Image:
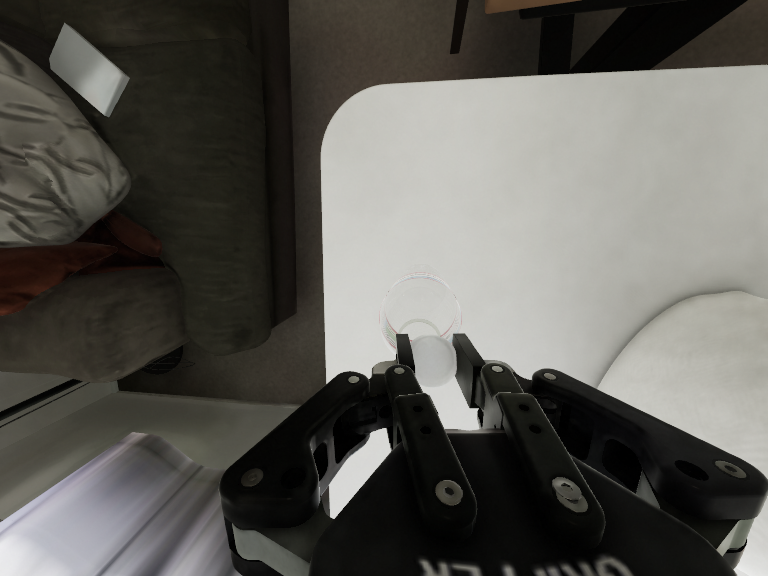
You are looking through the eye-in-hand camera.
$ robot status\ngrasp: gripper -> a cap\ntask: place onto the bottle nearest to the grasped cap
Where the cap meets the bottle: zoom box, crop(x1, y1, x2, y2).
crop(370, 300, 490, 420)
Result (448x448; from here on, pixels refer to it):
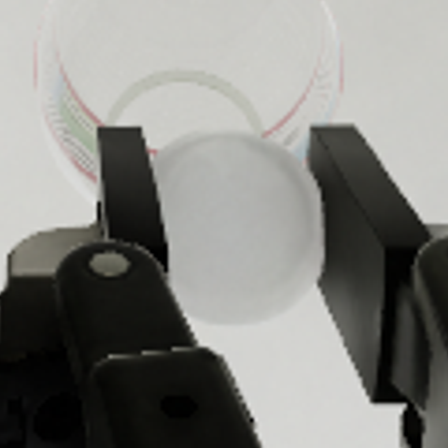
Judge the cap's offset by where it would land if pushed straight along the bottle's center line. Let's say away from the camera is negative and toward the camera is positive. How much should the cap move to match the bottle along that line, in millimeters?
+5.0 mm
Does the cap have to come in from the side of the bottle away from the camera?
Yes
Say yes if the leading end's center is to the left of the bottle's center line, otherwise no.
no
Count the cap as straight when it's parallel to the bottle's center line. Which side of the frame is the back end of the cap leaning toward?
Right
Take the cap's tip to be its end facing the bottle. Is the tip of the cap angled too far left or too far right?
Too far left
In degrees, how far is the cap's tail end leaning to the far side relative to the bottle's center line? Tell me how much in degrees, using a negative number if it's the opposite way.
-18
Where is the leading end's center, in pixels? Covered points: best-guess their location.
[221, 221]
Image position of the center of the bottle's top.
[182, 174]
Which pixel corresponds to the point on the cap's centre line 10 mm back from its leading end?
[233, 229]
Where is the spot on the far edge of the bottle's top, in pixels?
[183, 241]
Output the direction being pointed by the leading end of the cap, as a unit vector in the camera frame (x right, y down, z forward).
[-0.01, 0.13, 0.99]
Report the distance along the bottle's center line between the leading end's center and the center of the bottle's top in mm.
6.0 mm
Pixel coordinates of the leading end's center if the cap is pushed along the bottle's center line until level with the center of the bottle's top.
[220, 204]
